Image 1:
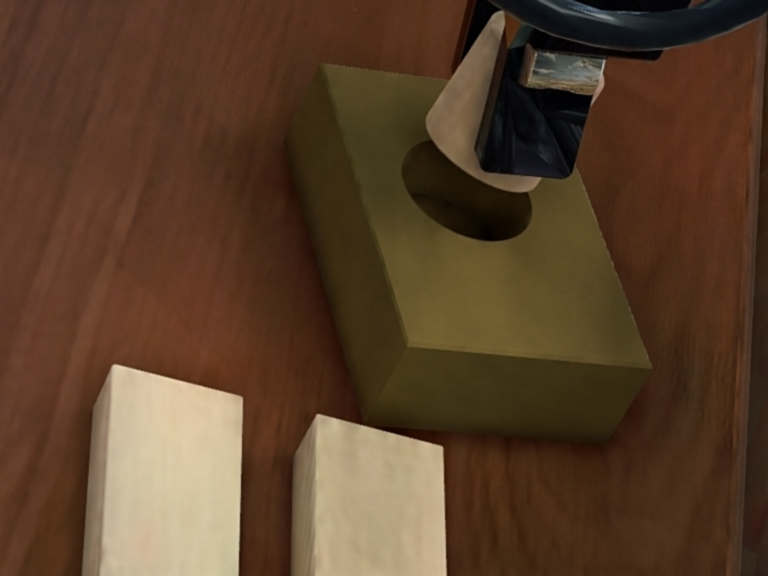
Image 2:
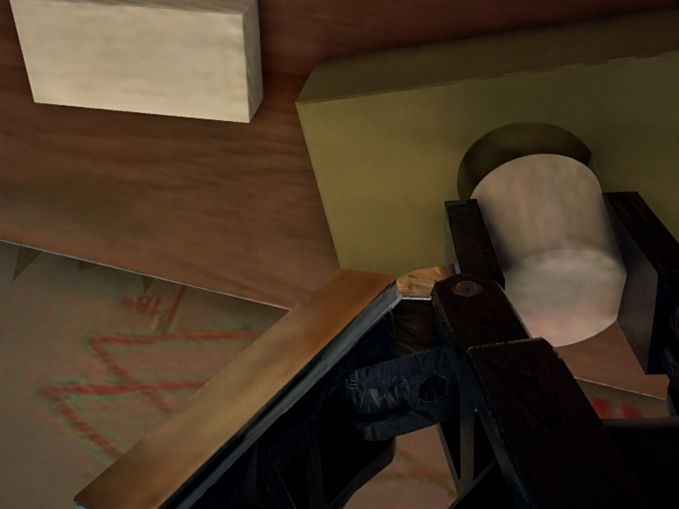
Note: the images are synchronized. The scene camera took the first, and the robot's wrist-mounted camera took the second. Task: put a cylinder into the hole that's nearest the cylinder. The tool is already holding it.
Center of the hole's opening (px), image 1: (467, 189)
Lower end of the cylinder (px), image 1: (481, 151)
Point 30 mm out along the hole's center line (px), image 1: (518, 93)
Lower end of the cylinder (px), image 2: (533, 204)
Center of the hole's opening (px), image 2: (525, 183)
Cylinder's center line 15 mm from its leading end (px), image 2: (545, 251)
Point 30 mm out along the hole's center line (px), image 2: (525, 257)
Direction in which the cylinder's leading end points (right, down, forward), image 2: [0.01, -0.71, 0.71]
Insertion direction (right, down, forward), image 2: [0.19, -0.58, 0.79]
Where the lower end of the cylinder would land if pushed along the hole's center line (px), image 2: (532, 180)
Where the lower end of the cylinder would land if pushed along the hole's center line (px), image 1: (463, 184)

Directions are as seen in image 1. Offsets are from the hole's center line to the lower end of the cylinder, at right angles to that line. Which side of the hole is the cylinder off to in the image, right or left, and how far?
Left, 1.3 mm

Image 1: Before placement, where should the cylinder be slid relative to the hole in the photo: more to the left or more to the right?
It should be slid more to the right.

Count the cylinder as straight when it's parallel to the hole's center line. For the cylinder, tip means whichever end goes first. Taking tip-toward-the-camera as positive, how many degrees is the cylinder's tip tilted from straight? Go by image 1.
13 degrees

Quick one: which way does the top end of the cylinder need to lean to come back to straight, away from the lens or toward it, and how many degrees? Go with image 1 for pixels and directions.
Toward the lens, 13°

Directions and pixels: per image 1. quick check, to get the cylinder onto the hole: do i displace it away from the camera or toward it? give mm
toward the camera, 1.1 mm

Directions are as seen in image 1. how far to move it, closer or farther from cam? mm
closer, 1.1 mm

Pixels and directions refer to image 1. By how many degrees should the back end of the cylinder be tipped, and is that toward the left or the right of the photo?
5°, toward the left.

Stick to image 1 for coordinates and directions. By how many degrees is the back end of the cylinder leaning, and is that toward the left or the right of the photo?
5°, toward the right.
